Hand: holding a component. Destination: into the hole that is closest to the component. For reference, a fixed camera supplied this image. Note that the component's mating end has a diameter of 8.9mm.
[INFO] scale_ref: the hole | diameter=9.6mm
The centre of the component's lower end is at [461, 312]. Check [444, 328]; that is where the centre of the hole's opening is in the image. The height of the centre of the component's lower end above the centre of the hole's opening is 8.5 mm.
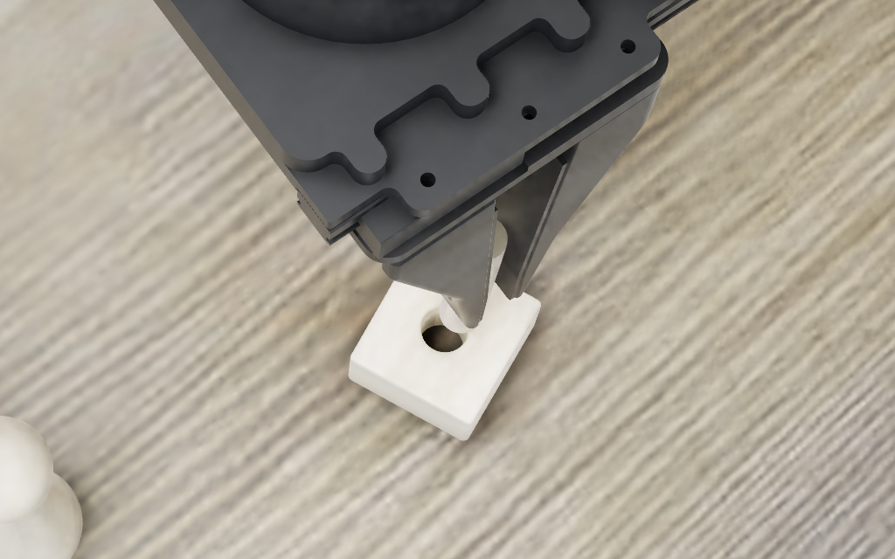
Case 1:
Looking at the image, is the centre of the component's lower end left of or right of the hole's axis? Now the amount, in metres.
right, 0.0024 m
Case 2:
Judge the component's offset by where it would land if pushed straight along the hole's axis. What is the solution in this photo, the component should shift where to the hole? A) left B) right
A
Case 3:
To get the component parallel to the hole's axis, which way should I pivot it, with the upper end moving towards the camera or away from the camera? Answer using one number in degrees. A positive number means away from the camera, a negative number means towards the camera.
-1
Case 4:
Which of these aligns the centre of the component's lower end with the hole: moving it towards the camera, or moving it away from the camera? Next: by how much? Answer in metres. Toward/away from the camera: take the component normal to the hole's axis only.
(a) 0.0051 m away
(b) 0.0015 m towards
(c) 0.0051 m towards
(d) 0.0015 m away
b
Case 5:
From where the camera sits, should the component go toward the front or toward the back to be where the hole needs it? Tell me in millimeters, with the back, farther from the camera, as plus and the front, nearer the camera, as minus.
-1.5 mm
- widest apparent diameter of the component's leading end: 44 px
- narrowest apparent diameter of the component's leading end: 42 px
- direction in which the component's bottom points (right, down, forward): [-0.07, 0.30, 0.95]
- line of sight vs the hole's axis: 16 deg
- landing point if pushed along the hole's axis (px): [458, 324]
